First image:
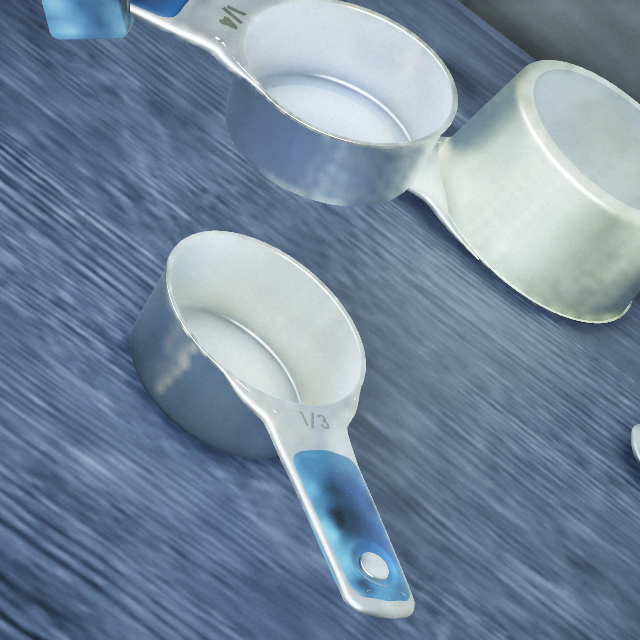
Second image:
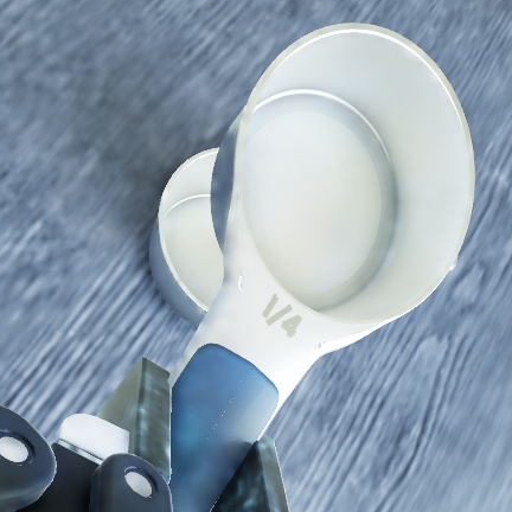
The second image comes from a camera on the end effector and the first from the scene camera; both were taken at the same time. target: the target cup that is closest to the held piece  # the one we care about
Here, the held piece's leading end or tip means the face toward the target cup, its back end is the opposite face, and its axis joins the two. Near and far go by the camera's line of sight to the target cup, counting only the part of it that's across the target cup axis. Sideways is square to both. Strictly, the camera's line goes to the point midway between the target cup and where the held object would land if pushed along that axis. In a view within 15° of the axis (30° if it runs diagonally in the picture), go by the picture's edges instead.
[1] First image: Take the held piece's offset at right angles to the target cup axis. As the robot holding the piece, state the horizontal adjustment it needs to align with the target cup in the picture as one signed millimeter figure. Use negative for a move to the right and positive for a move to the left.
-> -18.7 mm
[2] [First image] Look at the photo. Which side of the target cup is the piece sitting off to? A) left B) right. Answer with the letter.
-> A
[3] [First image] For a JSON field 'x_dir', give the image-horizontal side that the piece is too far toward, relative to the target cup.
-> left
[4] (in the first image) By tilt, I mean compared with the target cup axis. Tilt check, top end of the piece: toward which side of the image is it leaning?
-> Left
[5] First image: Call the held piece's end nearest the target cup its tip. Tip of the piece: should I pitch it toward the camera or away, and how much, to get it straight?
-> Toward, 7°
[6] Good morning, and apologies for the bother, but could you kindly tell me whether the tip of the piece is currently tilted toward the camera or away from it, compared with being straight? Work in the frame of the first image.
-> Away
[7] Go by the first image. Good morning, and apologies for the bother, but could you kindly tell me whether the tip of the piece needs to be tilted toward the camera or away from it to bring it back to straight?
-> Toward
